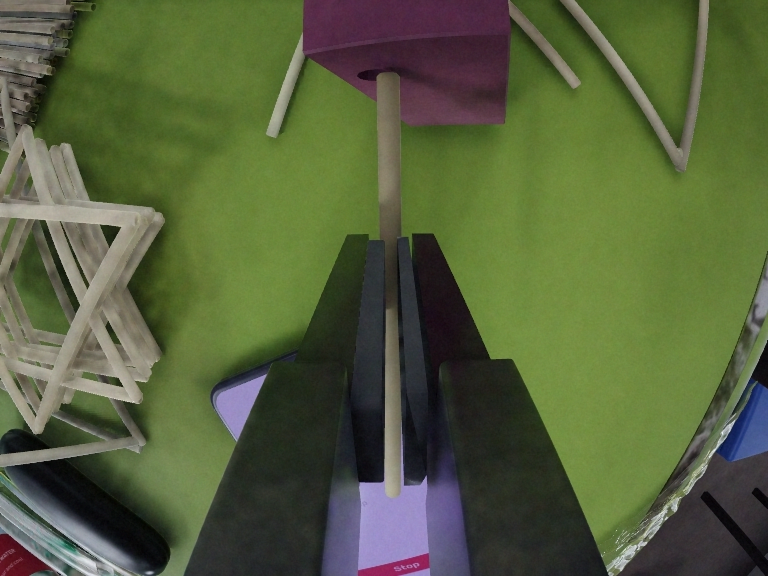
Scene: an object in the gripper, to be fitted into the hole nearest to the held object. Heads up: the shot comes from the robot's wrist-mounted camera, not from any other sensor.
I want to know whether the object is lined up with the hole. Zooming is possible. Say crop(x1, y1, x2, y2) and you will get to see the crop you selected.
crop(310, 30, 520, 240)
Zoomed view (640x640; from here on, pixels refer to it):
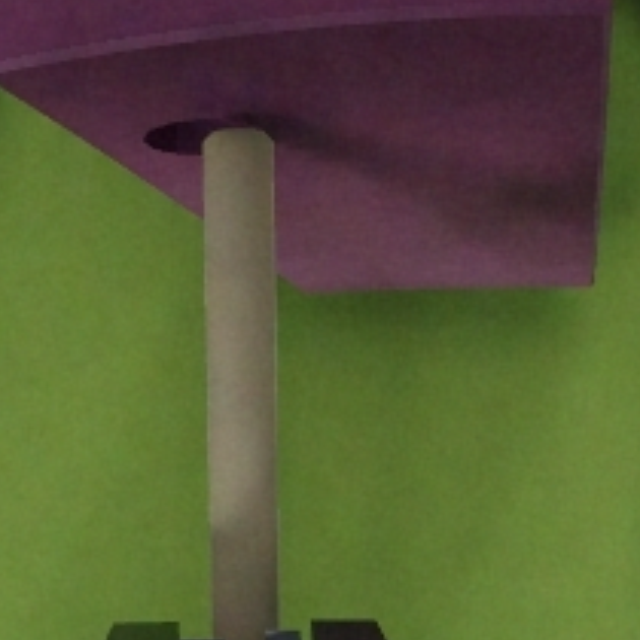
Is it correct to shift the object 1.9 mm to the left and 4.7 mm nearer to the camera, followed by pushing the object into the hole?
Not yet. That move goes the wrong way. Swing the object's rear end 5 degrees nearer to the camera, pivoting on its leading end. Shift the object 1.9 mm to the left and 4.7 mm further from the camera. Then slide it straight in.
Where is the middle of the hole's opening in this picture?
(206, 138)
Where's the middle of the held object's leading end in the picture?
(237, 133)
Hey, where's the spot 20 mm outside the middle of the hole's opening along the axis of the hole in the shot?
(212, 440)
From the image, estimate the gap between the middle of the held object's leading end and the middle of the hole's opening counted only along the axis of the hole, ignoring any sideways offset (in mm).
1.2 mm
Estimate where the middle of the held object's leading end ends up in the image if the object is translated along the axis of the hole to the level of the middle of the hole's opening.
(237, 115)
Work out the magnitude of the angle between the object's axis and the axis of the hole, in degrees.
5 degrees
